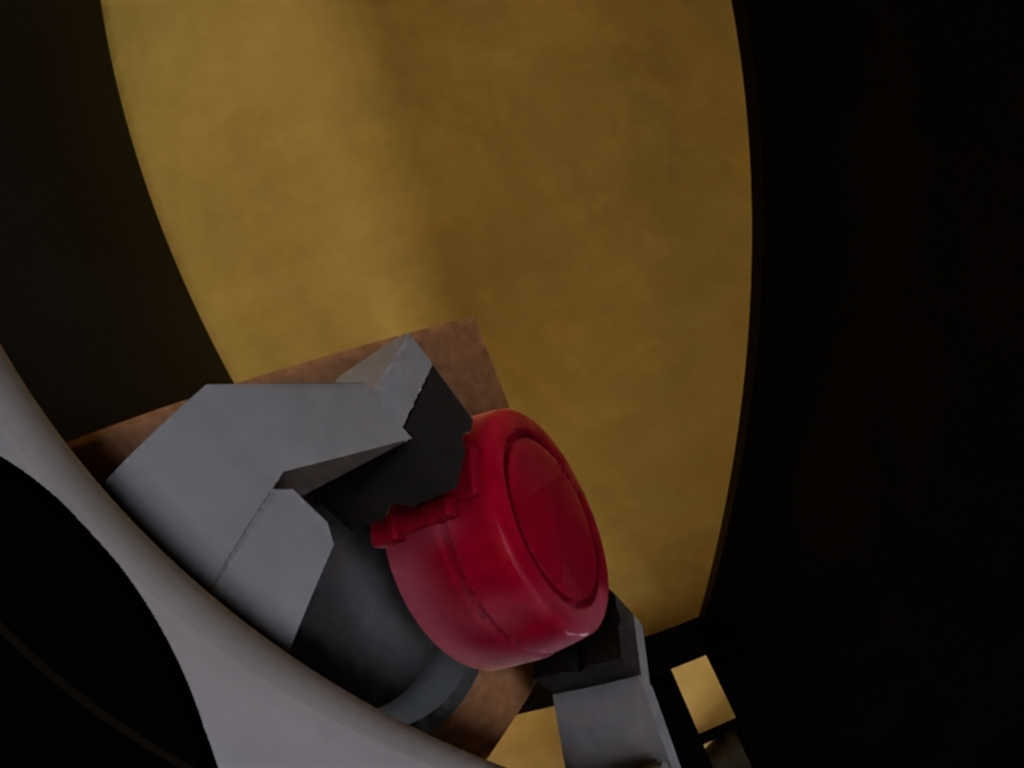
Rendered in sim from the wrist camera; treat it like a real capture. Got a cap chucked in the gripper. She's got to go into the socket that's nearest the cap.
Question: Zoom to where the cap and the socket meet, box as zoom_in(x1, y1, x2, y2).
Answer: zoom_in(60, 178, 650, 768)
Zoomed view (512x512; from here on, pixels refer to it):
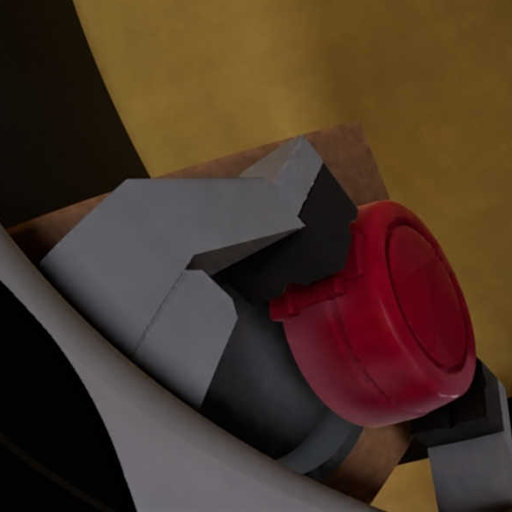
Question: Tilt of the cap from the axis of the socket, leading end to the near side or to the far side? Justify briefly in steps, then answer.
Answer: Leading end at (351, 321)
10 mm back along its center line: (392, 306)
If it were straight, that would be at (391, 318)
The difference has a component of 3.4 px to the far side
At about 3.06 px/mm, that's 3.4 / 3.06 = 1.1 mm
Its rear end leans asin(1.1 / 10) = 6° that way, so its leading end points to the near side
Answer: Near side
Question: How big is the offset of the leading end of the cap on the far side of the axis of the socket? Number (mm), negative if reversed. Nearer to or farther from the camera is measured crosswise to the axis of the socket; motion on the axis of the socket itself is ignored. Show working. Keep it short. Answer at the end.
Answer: Leading end at (351, 321), socket at (287, 367)
Gap along the axis ≈ 7.7 mm
Pushed straight in, it lands at (324, 323)
Its miss has a component of 38.3 px to the far side
Scale that way ≈ 3.59 px/mm
Offset = 38.3 / 3.59 = 10.7 mm
Answer: 10.7
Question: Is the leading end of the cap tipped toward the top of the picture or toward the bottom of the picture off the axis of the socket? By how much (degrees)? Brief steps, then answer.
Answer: Leading end at (351, 321)
10 mm back along its center line: (392, 306)
If it were straight, that would be at (391, 318)
The difference has a component of 12.3 px toward the top of the picture
At about 5.15 px/mm, that's 12.3 / 5.15 = 2.4 mm
Its rear end leans asin(2.4 / 10) = 14° that way, so its leading end points toward the bottom of the picture
Answer: 14° down
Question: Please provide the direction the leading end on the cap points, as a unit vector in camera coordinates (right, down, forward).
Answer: [-0.84, 0.45, 0.32]
